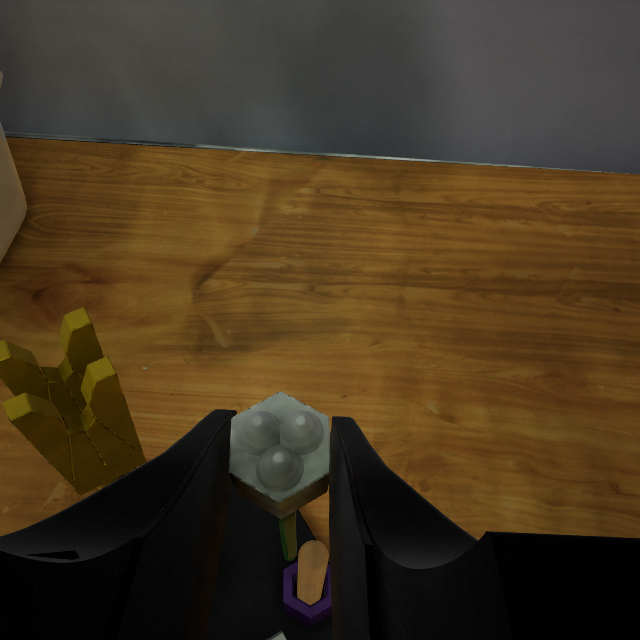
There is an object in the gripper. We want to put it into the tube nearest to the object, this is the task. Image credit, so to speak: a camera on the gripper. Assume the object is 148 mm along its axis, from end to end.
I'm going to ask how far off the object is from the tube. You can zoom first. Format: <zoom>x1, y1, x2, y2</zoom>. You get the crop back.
<zoom>230, 500, 360, 630</zoom>
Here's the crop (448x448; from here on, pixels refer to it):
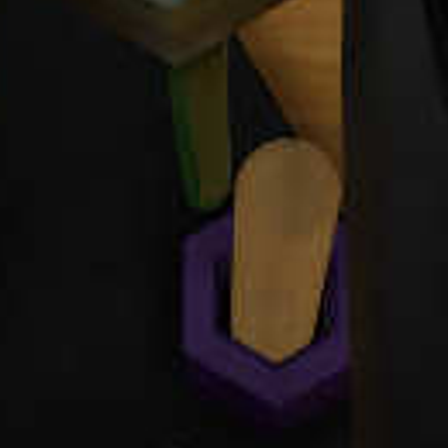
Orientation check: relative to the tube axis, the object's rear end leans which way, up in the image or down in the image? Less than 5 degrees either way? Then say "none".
Down
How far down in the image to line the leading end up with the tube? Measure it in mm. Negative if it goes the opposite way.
-6.3
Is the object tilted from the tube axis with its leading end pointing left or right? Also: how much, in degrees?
Right, 1 degree
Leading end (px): (207, 191)
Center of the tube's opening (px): (288, 191)
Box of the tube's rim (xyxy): [244, 146, 332, 237]
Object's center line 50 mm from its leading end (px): (199, 109)
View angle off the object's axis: 8 degrees
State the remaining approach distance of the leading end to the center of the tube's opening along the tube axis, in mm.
Can't tell exactly when looking along the axis: about 0 to 27 mm. A side view would settle it.
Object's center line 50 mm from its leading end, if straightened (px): (208, 46)
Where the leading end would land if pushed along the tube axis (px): (206, 244)
